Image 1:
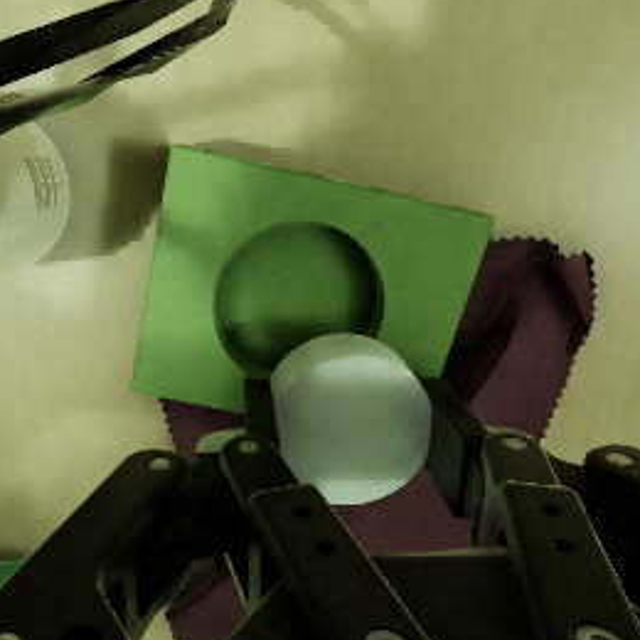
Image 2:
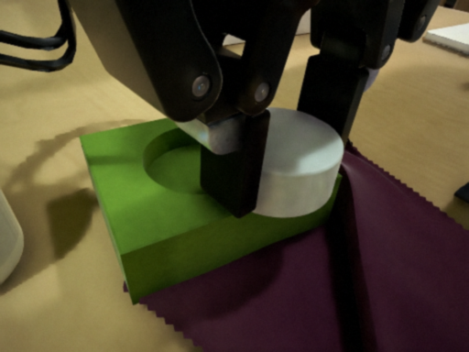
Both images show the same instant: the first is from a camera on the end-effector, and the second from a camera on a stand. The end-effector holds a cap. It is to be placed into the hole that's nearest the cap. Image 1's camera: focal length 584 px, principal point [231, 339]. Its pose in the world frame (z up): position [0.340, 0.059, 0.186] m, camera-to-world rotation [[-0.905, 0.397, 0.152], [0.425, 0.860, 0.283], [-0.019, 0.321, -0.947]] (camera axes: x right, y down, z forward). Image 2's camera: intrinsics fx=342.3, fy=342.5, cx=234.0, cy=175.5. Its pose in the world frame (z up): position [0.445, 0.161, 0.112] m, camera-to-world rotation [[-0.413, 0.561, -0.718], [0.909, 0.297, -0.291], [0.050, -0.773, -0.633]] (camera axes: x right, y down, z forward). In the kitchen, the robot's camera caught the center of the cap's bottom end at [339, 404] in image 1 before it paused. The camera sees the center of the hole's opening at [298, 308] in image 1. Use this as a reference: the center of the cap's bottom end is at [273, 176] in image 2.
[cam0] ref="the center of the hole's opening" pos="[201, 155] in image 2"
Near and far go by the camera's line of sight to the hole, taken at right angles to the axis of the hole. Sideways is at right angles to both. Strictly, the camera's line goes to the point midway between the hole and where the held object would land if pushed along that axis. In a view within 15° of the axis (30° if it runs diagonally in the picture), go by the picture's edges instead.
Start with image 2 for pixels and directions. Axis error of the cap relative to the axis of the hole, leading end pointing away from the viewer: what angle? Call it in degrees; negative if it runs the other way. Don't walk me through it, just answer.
-0.8
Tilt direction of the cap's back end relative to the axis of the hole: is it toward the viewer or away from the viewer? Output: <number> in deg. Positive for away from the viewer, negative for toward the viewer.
0.8
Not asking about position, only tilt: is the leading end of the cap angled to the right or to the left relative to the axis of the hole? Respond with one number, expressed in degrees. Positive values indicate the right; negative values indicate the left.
-0.4
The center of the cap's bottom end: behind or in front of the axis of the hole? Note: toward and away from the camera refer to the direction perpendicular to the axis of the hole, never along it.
in front
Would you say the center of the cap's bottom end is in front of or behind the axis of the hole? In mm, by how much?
12.3 mm in front
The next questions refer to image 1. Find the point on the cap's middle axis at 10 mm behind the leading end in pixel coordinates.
[345, 420]
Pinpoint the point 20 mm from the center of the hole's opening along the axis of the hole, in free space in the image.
[305, 330]
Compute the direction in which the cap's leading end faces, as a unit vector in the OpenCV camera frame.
[0.00, -0.32, 0.95]
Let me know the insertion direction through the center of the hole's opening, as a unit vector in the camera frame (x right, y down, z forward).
[0.02, -0.32, 0.95]
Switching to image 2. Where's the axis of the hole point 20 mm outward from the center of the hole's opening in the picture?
[201, 112]
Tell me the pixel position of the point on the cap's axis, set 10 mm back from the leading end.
[277, 155]
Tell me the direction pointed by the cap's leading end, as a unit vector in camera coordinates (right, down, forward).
[-0.06, 0.78, 0.62]
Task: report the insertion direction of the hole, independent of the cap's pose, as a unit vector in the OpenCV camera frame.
[-0.05, 0.77, 0.63]
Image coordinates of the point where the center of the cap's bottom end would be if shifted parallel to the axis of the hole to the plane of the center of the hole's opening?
[273, 178]
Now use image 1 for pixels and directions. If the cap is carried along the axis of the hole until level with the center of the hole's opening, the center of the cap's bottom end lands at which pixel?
[338, 403]
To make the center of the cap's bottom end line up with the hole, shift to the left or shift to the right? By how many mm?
1.9 mm left
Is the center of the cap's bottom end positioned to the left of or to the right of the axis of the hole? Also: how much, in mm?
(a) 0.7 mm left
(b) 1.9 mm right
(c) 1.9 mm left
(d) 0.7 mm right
b
